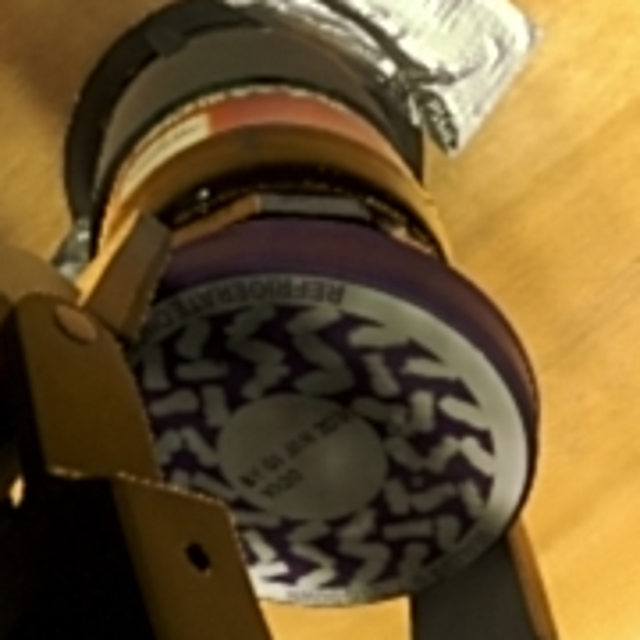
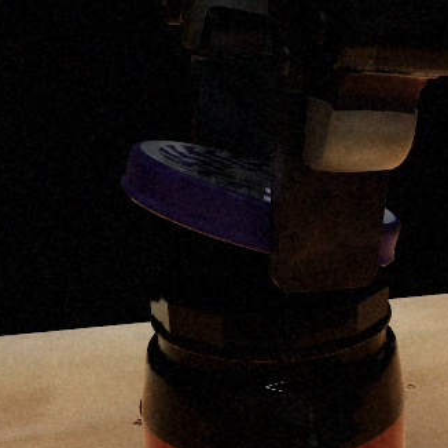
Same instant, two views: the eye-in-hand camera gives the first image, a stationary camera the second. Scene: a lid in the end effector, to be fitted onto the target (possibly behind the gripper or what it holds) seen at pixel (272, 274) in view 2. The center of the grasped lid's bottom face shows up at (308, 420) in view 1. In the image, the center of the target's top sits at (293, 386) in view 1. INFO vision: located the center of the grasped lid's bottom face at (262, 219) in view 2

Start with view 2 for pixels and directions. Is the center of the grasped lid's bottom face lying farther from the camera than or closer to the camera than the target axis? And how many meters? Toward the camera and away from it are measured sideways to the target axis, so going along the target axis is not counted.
0.0017 m closer
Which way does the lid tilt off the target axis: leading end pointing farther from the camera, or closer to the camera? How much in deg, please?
2° closer
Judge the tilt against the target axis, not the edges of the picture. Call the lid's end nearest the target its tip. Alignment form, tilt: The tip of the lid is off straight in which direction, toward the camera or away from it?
The tip is off straight by 2° toward the camera.
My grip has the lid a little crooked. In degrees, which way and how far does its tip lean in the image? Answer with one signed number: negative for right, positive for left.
16°
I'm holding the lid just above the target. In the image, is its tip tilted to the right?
No
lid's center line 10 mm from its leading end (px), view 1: (300, 467)
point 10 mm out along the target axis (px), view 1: (300, 417)
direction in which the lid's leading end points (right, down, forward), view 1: [0.14, -0.60, 0.79]
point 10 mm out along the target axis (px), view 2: (270, 236)
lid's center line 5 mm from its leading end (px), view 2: (267, 199)
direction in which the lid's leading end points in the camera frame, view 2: [-0.29, 0.91, 0.28]
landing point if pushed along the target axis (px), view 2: (264, 276)
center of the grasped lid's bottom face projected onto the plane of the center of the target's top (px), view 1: (298, 372)
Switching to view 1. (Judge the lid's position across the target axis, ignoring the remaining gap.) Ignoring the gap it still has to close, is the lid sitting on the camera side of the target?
Yes
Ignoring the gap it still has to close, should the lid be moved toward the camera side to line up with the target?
No
